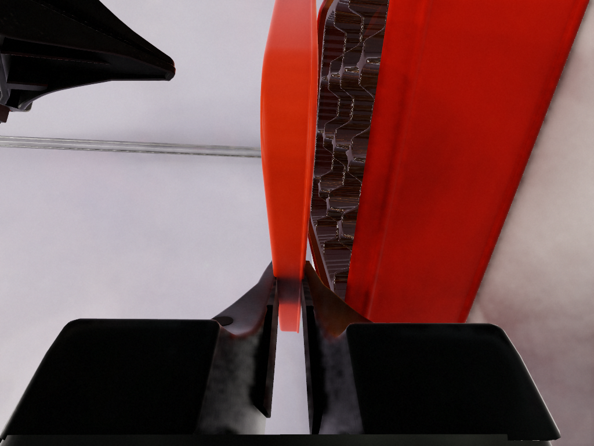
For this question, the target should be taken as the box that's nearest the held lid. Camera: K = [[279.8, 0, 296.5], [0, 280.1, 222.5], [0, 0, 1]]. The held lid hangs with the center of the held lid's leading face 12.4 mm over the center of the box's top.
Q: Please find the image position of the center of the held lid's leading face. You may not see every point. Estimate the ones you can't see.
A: (304, 154)
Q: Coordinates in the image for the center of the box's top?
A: (324, 143)
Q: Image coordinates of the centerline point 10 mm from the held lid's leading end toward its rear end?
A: (289, 153)
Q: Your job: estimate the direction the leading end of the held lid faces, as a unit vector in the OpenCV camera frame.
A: [1.00, 0.03, 0.00]
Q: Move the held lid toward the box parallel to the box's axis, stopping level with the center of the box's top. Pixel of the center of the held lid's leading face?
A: (323, 155)
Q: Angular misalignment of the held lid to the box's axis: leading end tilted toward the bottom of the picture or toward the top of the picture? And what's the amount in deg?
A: Up, 0.6 degrees
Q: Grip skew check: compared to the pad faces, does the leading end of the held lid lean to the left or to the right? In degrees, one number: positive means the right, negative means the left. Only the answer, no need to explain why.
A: 88.2
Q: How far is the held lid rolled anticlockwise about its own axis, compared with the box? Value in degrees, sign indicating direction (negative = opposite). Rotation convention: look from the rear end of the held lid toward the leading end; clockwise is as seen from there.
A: -29.8
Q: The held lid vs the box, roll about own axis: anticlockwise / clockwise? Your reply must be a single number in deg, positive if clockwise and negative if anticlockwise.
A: 29.8
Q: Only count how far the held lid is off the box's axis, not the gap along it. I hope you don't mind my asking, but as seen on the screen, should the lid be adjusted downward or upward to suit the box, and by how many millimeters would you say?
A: Upward, 7 mm
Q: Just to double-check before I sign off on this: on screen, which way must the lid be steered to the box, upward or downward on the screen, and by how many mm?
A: Upward, 7 mm
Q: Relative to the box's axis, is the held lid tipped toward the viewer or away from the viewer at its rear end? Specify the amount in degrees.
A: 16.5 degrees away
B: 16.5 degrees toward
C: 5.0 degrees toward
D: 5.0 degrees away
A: D
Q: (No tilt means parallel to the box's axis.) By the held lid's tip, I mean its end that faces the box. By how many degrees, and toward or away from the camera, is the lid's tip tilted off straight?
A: 5.0 degrees, toward the camera.
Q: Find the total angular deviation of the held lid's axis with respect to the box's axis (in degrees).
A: 5.0 degrees
